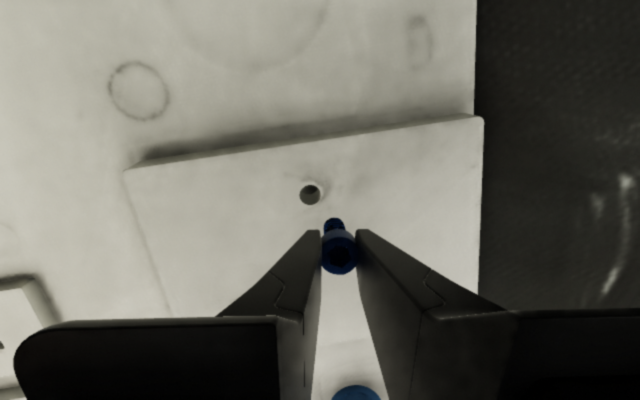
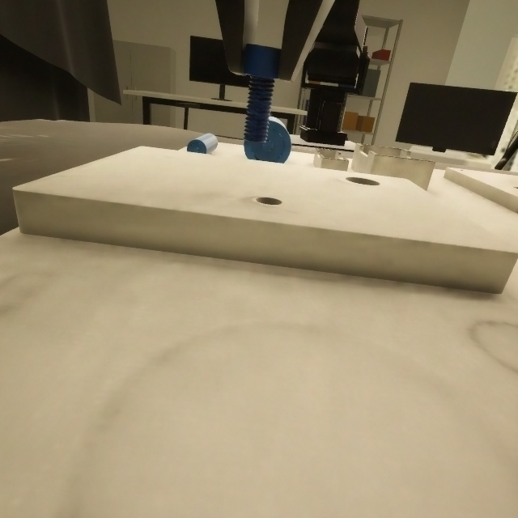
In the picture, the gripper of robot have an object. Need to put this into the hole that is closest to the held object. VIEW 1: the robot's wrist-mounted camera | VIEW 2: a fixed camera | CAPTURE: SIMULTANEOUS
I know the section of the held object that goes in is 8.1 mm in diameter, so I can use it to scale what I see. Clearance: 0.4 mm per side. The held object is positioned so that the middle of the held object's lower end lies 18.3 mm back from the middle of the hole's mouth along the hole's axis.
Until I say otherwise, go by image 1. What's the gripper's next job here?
Tilt the object's rear end 7° away from the viewer, pivoting on its leading end. Shift the object 7.2 mm to the left and 8.1 mm toward the viewer. Then push it straight in.
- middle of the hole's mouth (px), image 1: (310, 195)
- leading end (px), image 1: (333, 227)
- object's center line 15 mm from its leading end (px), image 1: (336, 241)
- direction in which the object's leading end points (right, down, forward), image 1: [-0.02, -0.24, 0.97]
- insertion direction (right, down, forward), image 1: [-0.07, -0.35, 0.93]
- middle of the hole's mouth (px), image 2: (268, 200)
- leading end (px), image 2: (254, 140)
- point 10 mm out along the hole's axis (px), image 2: (272, 171)
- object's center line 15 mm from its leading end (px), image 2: (260, 93)
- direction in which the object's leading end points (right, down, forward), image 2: [-0.13, 0.84, 0.52]
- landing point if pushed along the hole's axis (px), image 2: (249, 192)
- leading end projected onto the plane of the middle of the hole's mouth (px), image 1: (329, 209)

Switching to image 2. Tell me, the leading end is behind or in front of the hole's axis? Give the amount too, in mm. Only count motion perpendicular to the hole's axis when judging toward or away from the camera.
behind, 8.1 mm

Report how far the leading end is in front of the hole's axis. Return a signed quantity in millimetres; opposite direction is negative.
-8.1
